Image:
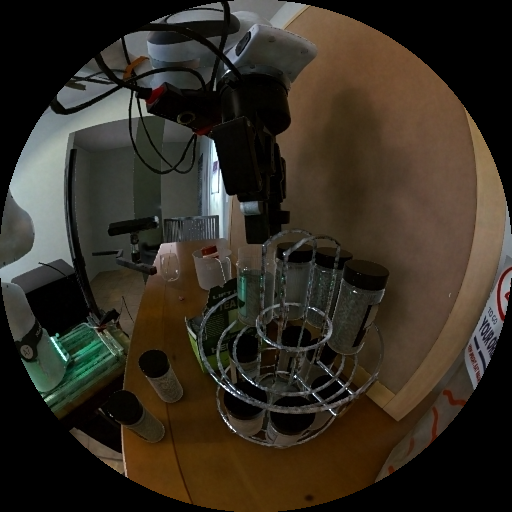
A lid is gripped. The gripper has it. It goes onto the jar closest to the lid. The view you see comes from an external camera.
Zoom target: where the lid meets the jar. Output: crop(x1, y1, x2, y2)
crop(200, 160, 320, 280)
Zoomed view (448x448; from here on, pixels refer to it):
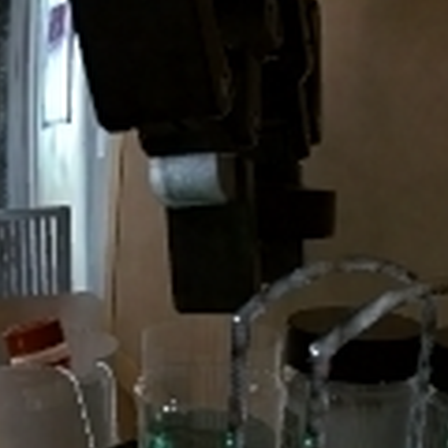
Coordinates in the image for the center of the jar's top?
(210, 381)
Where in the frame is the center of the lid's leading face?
(254, 230)
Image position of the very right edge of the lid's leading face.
(335, 234)
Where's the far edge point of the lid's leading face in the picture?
(252, 222)
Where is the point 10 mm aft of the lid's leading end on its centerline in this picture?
(256, 194)
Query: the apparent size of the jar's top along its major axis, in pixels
148 px
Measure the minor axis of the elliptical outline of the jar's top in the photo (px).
49 px
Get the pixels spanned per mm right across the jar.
3.4
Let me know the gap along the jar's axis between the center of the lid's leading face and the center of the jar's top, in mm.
44.6 mm
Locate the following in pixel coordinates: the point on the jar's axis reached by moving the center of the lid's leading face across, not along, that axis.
(213, 228)
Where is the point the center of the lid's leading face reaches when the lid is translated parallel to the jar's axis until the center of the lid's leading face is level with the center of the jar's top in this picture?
(249, 383)
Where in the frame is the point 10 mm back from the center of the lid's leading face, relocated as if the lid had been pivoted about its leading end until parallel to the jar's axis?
(255, 194)
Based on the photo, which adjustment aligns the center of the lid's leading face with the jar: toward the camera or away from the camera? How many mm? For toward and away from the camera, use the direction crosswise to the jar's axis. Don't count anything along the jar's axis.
Unclear from this view: probably between 3.0 mm toward and 11.0 mm away. I'd look again from closer, or from another side.
